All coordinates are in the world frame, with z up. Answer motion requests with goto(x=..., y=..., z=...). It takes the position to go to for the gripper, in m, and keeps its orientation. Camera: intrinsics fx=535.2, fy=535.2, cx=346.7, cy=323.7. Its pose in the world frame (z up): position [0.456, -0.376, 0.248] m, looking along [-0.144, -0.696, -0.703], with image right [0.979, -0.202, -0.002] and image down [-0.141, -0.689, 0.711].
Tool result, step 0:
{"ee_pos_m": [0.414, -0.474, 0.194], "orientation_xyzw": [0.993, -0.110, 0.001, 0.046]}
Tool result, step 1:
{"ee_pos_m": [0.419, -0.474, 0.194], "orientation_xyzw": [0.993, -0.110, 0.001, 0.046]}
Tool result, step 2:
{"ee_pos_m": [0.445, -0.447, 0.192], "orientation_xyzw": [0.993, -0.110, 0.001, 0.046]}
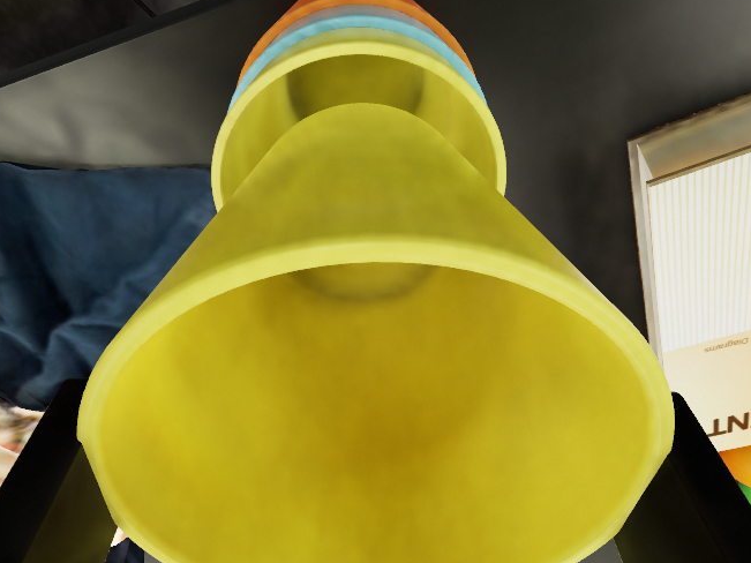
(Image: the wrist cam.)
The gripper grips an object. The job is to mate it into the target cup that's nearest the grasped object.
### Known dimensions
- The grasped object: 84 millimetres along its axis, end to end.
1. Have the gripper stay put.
goto(x=0.445, y=-0.447, z=0.192)
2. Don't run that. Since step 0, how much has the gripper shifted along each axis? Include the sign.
[0.031, 0.027, -0.002]
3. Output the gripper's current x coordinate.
0.445 m
